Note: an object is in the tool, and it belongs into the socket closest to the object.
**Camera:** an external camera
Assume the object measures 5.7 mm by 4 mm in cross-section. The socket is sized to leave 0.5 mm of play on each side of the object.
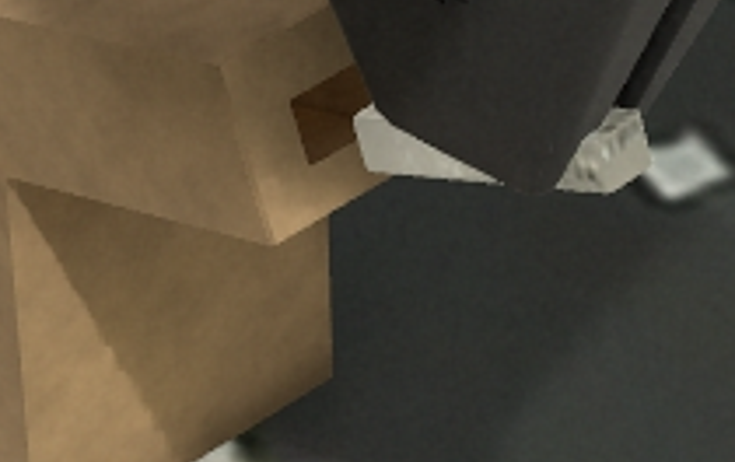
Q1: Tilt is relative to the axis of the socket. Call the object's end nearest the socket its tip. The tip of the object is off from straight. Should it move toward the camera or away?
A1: away

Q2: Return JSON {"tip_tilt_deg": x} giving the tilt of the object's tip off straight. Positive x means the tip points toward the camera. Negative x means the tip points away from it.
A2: {"tip_tilt_deg": 8}

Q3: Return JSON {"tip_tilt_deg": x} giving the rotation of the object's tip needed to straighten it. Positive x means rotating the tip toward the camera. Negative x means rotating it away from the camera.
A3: {"tip_tilt_deg": -8}

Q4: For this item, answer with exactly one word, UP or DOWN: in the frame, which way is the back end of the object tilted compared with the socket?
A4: UP

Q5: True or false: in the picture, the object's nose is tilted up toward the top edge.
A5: False
